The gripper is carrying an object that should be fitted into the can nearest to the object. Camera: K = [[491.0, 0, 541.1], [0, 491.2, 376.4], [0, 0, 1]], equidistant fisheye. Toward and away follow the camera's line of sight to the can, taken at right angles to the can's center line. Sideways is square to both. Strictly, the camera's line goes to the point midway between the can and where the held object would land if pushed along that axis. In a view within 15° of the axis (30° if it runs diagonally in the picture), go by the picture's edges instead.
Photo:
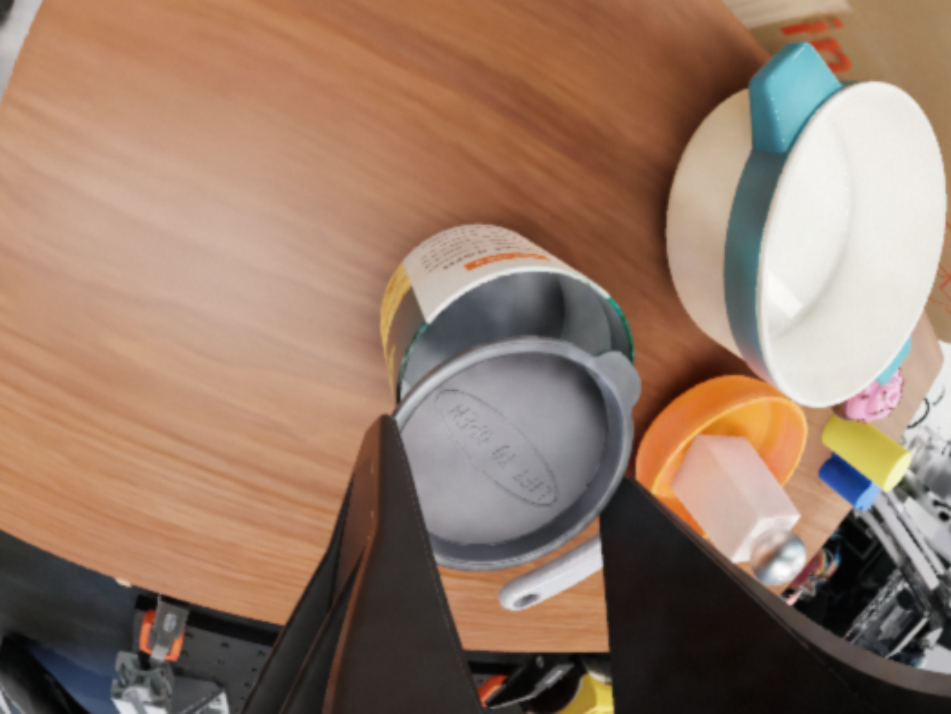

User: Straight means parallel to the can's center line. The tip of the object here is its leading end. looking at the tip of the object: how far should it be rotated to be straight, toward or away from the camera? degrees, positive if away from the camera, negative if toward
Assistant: -2°

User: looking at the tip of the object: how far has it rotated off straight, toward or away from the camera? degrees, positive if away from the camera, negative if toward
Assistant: +2°

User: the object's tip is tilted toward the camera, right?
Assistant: no

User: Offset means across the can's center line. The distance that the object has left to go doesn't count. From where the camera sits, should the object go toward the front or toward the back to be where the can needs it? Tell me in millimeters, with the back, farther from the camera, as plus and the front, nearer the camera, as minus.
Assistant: -8.8 mm

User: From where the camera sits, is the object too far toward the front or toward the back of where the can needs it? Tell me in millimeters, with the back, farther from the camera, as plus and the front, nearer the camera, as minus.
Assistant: +8.8 mm

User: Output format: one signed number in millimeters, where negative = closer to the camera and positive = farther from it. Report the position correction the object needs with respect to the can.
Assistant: -8.8

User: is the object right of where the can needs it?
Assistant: no

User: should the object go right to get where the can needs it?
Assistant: yes

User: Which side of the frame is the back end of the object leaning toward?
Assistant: Right

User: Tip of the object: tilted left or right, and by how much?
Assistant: Left by 2°

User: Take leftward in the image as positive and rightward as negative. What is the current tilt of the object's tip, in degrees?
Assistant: 2°
